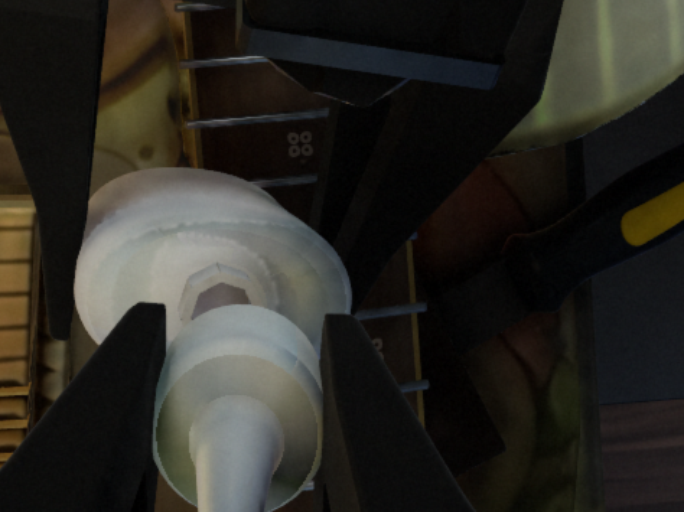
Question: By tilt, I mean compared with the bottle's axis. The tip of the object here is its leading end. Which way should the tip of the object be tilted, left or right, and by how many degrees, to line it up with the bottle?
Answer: Left, 8.6 degrees
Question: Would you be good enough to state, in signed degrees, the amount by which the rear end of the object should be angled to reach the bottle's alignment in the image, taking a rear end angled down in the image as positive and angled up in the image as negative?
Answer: -4.9°
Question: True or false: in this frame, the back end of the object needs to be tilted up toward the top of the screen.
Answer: True
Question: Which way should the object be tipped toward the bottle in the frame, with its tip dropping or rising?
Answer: dropping
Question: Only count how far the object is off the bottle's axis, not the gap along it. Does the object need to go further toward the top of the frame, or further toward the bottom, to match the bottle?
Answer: Further toward the bottom
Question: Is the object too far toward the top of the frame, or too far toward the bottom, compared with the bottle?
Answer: Too far toward the top
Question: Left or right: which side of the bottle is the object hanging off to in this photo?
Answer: left
